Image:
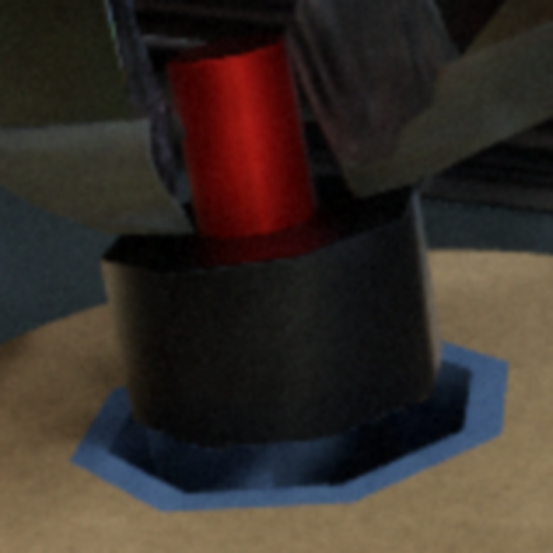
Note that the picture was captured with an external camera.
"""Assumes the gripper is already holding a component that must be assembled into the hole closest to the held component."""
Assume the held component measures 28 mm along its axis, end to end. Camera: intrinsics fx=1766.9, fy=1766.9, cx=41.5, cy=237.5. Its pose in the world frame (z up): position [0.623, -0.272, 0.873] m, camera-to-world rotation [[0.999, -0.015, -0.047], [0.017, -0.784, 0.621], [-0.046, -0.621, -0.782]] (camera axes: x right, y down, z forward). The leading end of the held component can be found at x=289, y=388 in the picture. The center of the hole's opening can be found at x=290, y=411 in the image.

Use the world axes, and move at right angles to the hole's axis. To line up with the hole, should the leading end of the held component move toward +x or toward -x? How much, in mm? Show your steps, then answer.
Move to the right ≈ -0.3 mm, along [0.99, 0.07, 0.15]
Move away from the viewer ≈ -1.6 mm, along [0.03, 0.82, -0.57]
x: -0.3 × 0.99 + -1.6 × 0.03 = -0.3 mm
=> -x, 0.3 mm

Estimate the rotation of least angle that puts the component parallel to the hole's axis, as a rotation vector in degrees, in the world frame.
[2, 1, 0]

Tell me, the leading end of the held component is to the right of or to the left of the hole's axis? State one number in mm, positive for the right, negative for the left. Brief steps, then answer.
Leading end at x=289, y=388, hole at x=290, y=411
Gap along the axis ≈ 1.3 mm
Pushed straight in, it lands at x=292, y=402
Its miss has a component of 3.1 px to the right
Scale that way ≈ 12.46 px/mm
Offset = 3.1 / 12.46 = 0.2 mm
=> 0.2

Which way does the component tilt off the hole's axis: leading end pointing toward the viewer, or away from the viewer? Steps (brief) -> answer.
Leading end at x=289, y=388
20 mm back along its center line: x=245, y=151
If it were straight, that would be at x=250, y=152
The difference has a component of 2.7 px away from the viewer
At about 3.21 px/mm, that's 2.7 / 3.21 = 0.8 mm
Its back end leans asin(0.8 / 20) = 2° that way, so its leading end points toward the viewer
=> Toward

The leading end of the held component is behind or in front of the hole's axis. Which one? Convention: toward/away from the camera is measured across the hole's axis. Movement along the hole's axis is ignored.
Behind

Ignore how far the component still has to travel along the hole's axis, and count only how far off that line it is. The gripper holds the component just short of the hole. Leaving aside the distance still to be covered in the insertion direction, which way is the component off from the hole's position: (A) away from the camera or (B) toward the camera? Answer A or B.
A

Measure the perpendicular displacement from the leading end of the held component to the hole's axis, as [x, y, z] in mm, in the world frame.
[-0.3, -1.4, 0.9]
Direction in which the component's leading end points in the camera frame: [0.21, 0.95, 0.23]
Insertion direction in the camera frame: [0.19, 0.94, 0.28]
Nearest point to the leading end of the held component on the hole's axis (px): x=287, y=396
